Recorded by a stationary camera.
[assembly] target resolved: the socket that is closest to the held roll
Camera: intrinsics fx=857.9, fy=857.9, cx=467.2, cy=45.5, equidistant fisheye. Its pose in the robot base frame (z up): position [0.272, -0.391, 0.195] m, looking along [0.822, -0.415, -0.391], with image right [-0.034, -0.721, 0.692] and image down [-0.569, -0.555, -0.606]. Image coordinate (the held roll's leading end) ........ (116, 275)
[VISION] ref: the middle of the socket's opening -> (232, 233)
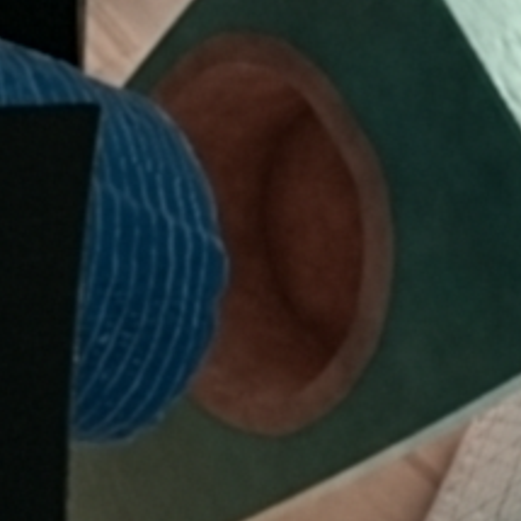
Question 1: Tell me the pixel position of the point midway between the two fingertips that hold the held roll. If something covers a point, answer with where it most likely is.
(16, 289)
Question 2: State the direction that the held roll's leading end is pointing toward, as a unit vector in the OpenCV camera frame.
[0.52, 0.34, 0.79]
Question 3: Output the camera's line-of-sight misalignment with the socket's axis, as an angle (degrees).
49°
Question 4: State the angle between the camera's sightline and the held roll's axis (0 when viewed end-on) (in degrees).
55°
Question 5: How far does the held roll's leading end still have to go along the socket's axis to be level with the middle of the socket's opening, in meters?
0.0241 m
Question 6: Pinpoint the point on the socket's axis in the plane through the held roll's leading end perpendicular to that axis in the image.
(105, 242)
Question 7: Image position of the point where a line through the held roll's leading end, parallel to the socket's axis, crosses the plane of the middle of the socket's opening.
(244, 261)
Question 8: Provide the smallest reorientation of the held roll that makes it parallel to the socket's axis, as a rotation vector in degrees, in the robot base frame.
[-7, -5, 11]
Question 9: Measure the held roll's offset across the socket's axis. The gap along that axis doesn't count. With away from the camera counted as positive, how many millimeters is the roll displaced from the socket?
-2.1 mm
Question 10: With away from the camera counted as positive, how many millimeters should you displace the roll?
2.1 mm
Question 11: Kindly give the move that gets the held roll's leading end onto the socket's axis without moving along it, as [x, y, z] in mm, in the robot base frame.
[4.0, 3.1, 0.0]
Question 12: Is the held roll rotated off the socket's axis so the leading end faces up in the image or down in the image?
Down
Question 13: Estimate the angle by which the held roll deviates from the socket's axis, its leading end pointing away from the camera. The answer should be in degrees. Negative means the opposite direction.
4
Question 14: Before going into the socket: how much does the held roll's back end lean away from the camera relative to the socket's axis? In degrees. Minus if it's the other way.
-4
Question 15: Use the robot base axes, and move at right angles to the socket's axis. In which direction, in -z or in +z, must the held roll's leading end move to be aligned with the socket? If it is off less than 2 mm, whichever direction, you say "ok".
ok
